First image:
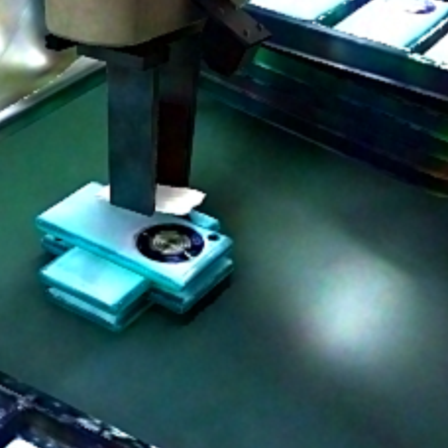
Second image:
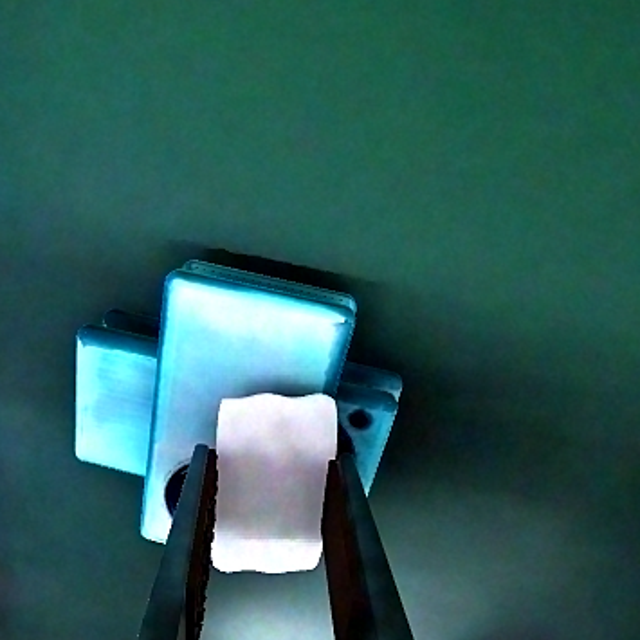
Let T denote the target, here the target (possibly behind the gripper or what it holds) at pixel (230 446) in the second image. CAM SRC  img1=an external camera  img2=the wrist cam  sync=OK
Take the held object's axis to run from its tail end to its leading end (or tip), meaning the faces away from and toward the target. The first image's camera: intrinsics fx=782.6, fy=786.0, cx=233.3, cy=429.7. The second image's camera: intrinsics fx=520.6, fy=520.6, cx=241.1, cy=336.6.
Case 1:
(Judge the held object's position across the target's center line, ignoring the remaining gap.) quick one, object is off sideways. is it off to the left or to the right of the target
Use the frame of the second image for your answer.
to the right

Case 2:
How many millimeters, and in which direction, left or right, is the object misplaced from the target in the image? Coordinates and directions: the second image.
15.7 mm, right

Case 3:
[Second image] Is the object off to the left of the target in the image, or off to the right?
It's off to the right.

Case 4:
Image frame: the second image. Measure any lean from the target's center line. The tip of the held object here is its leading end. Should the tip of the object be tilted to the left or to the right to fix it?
The tip should be tilted to the right.

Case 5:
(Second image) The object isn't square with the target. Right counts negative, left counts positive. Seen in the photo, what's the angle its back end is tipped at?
-7.4°

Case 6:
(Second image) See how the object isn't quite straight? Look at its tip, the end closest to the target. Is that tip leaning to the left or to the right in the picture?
Left

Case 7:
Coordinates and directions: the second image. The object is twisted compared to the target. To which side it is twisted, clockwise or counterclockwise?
Counterclockwise

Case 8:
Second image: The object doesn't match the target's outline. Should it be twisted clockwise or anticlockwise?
clockwise

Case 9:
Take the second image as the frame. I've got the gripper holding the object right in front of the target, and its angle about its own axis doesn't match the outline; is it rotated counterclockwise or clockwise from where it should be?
It's rotated 6.4° counterclockwise from where it should be.

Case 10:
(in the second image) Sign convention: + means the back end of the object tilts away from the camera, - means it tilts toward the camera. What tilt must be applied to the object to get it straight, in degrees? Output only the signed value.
+8.4

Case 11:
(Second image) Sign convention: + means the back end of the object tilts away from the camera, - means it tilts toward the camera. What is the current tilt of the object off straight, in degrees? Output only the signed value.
-8.4

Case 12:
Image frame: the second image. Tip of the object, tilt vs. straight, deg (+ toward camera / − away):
-8.4°
